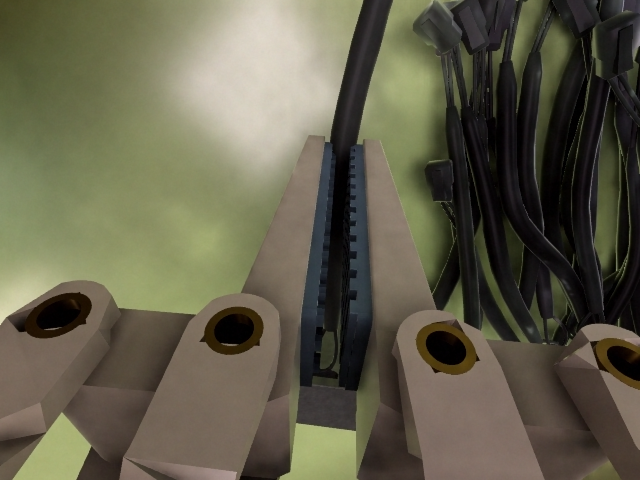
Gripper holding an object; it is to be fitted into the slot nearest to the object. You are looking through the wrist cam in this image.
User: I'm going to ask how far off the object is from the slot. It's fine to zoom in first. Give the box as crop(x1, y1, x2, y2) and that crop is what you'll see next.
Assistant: crop(250, 280, 370, 400)
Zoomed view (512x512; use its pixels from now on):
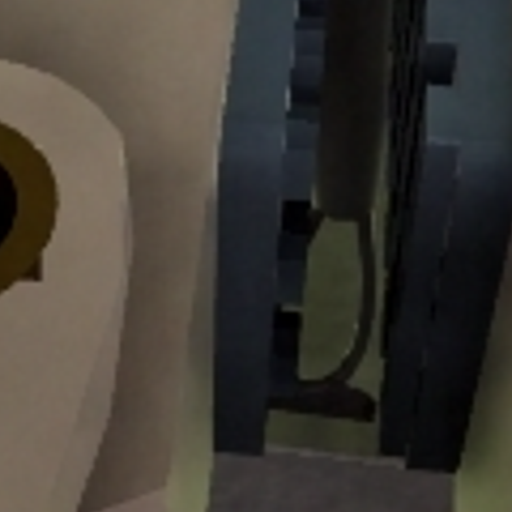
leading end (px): [304, 392]
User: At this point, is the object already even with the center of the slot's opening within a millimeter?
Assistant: yes
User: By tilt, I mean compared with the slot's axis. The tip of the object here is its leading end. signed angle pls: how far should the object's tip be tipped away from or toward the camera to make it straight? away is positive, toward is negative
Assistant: -3°
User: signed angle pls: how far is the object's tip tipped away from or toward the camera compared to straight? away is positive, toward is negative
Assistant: +3°
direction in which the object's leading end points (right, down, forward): [-0.10, 0.84, 0.53]
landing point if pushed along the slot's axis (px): [304, 396]
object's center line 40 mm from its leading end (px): [358, 46]
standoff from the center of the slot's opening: 0.0 cm
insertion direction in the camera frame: [-0.11, 0.87, 0.48]
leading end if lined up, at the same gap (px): [314, 393]
